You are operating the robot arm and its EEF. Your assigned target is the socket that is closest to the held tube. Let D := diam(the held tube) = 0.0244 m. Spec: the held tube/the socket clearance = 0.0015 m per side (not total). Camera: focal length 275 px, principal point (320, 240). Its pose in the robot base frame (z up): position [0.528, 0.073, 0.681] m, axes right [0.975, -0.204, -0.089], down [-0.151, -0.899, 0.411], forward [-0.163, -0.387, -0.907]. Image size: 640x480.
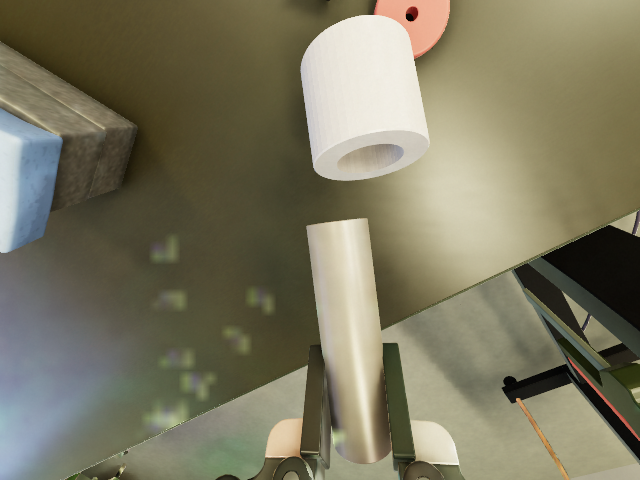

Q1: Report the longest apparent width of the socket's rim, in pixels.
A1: 69

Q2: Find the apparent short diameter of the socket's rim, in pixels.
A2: 26

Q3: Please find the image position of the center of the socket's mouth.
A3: (369, 160)

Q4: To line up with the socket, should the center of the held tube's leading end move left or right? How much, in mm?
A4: 16.8 mm right

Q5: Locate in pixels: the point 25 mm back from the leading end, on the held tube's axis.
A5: (344, 284)

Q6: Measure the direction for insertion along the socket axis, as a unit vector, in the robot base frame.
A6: [0.00, 0.86, -0.51]

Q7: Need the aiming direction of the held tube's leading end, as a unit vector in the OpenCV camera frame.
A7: [-0.12, -0.99, -0.02]

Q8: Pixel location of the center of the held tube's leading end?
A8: (336, 222)

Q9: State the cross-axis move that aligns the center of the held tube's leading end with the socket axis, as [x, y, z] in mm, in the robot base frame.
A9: [16.8, -1.4, -2.4]

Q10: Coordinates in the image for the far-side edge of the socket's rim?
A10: (369, 171)

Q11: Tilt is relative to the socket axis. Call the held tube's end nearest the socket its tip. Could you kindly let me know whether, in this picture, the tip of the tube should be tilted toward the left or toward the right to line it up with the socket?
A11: The tip should be tilted toward the left.

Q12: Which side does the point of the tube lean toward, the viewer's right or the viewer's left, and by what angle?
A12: The viewer's right, 1.7°

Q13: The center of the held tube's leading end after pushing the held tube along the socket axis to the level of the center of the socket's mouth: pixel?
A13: (328, 165)

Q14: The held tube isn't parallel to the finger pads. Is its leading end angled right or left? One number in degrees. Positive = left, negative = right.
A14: 1.7

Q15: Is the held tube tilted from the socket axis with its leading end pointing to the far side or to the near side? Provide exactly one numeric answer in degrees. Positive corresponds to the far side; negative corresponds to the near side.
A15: -8.6

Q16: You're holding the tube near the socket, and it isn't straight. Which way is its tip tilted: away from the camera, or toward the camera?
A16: toward
